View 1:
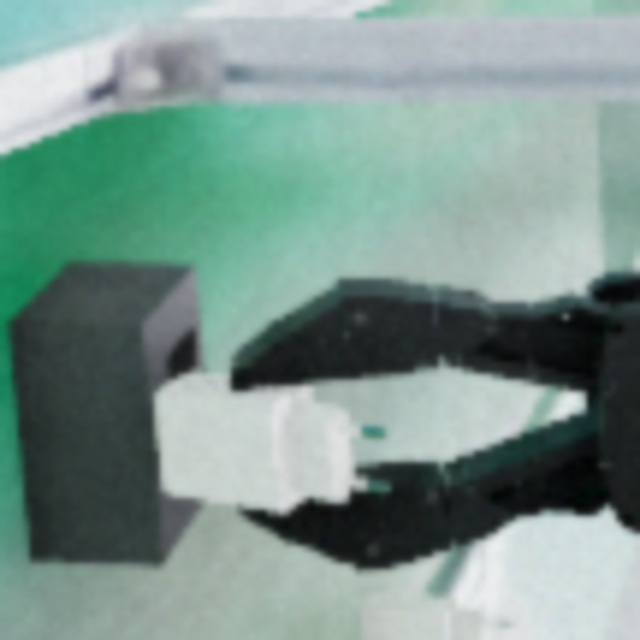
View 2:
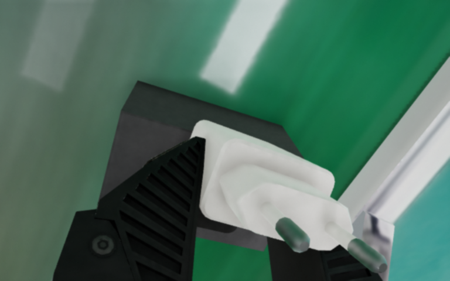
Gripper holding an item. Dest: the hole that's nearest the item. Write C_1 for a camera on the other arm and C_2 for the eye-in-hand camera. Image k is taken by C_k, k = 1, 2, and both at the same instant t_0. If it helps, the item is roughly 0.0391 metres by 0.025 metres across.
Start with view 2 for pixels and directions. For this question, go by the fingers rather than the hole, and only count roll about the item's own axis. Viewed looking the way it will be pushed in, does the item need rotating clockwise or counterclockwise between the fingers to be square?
clockwise
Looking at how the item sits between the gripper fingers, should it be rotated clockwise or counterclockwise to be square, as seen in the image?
Clockwise
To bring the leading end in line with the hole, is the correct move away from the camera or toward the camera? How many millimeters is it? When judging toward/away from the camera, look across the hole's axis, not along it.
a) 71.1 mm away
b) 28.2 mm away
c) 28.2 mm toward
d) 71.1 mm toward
b
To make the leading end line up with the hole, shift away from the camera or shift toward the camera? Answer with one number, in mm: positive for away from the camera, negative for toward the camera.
28.2
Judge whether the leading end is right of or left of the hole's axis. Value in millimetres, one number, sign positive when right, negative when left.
14.5
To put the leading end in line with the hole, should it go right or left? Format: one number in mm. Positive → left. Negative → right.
14.5
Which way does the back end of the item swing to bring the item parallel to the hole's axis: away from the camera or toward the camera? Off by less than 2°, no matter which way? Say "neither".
Away
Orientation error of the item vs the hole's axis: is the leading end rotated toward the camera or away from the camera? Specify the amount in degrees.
Away, 13.9°
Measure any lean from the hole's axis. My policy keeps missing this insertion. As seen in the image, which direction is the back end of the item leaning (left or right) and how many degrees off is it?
Right, 9.9 degrees
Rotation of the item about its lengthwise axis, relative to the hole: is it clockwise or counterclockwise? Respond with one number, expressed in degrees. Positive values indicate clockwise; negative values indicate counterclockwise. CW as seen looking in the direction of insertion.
3.8
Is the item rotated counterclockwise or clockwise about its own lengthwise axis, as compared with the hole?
Clockwise
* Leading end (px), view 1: (177, 431)
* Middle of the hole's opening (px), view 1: (185, 395)
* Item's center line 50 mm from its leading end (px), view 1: (292, 447)
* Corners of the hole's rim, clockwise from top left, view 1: (194, 322), (203, 433), (176, 470), (166, 355)
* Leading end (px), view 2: (228, 157)
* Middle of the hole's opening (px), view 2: (203, 202)
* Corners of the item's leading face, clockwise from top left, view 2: (197, 116), (275, 145), (256, 194), (177, 170)
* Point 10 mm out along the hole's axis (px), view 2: (204, 214)
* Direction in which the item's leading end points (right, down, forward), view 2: [-0.24, -0.16, 0.96]
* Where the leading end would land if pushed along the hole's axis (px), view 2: (226, 149)
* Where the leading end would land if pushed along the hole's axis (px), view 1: (156, 431)
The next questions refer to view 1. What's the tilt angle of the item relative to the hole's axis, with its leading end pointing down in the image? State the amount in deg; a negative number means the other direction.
-4.5
